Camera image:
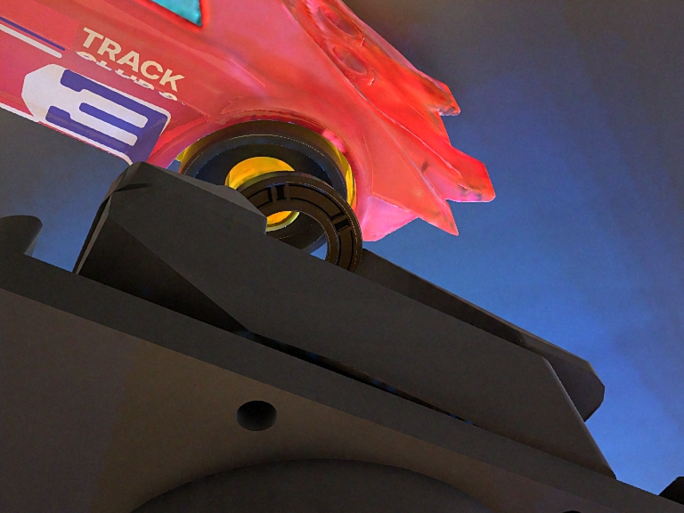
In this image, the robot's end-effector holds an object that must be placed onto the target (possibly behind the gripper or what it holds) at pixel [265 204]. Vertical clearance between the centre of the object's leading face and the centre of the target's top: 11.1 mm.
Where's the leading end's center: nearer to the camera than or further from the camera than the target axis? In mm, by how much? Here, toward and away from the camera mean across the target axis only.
further, 3.9 mm
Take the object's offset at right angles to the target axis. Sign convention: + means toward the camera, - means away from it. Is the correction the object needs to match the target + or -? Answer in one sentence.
The correction is +.
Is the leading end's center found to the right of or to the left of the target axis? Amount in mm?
right, 4.8 mm
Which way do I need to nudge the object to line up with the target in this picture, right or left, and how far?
Left, 4.8 mm
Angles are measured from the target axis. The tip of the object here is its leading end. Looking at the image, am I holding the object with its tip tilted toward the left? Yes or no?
Yes
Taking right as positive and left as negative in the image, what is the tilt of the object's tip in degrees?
-5.2°
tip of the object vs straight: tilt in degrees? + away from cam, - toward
+25.1°
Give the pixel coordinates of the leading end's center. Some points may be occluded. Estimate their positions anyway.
(284,241)
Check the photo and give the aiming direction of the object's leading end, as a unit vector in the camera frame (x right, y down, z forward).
[-0.20, -0.31, 0.93]
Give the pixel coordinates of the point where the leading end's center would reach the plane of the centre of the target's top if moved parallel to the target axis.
(283,215)
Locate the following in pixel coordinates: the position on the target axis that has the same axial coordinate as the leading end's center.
(265,231)
